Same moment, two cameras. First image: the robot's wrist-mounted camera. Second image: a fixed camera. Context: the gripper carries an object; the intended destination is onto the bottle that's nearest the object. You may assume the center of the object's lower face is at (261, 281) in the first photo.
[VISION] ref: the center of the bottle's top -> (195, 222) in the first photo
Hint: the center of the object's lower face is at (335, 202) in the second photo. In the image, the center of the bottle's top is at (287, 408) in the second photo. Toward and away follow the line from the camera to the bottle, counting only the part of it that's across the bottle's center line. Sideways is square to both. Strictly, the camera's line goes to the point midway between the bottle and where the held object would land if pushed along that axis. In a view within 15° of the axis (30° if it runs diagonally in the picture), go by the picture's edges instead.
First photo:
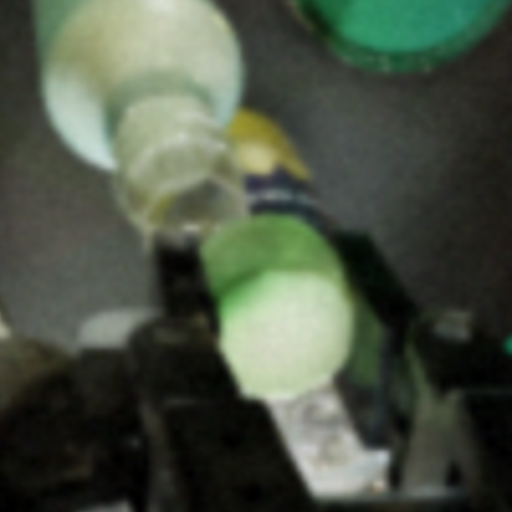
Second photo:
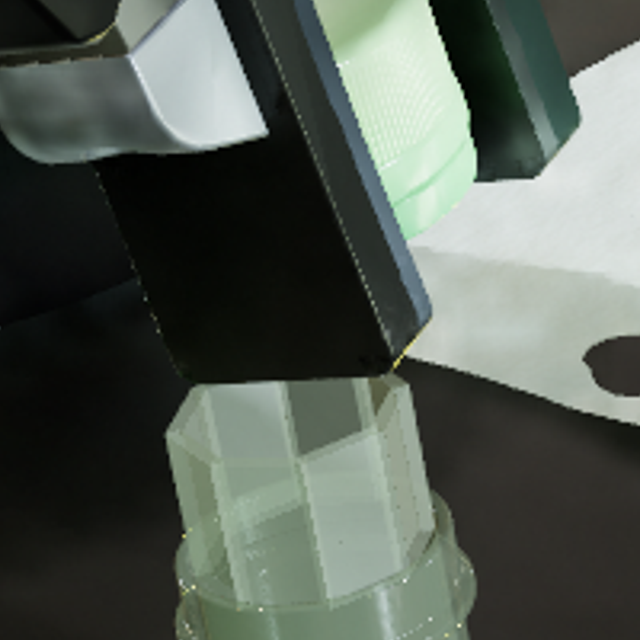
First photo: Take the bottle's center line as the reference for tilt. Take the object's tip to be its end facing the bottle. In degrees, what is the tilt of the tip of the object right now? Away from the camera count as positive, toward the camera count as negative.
+7°
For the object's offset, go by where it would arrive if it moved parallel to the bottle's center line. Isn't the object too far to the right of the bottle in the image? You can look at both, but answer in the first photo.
Yes
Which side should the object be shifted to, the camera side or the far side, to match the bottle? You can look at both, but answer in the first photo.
The camera side, 6.1 mm.
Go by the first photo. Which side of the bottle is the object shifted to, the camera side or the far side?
The far side, 6.1 mm.
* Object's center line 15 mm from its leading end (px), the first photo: (278, 326)
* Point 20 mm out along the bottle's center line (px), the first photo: (217, 285)
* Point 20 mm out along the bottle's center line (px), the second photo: (245, 197)
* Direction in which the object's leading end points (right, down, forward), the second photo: [0.26, 0.84, 0.48]
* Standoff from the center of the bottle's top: 15.3 mm
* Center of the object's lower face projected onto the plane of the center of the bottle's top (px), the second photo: (365, 362)
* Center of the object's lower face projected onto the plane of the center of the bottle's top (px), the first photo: (242, 234)
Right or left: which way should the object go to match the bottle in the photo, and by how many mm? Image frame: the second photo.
Left, 7.2 mm
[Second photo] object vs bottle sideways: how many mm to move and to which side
7.2 mm, left
